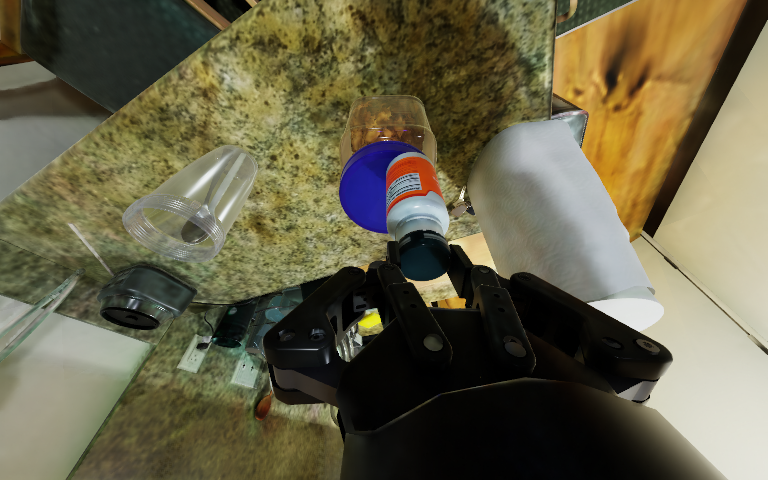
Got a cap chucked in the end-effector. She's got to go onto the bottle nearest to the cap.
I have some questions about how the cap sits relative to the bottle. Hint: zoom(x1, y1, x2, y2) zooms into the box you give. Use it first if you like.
zoom(360, 190, 460, 290)
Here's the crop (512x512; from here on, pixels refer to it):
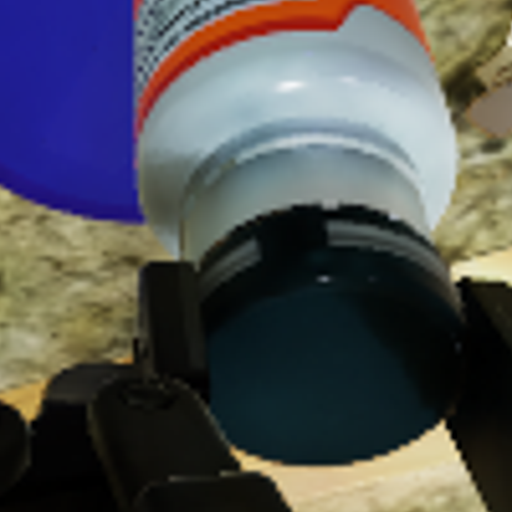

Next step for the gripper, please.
Swing the cap's rear end 4.4 degrees to the far side, pivoting on its leading end. Shift the cap 1 mm to the near side. Then push it straight on.
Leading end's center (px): (317, 310)
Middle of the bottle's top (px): (313, 293)
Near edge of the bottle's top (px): (299, 203)
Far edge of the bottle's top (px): (324, 371)
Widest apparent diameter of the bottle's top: 256 px
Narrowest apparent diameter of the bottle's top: 167 px
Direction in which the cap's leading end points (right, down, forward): [0.01, -0.66, 0.75]
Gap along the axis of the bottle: 3 mm
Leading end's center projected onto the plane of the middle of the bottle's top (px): (314, 296)
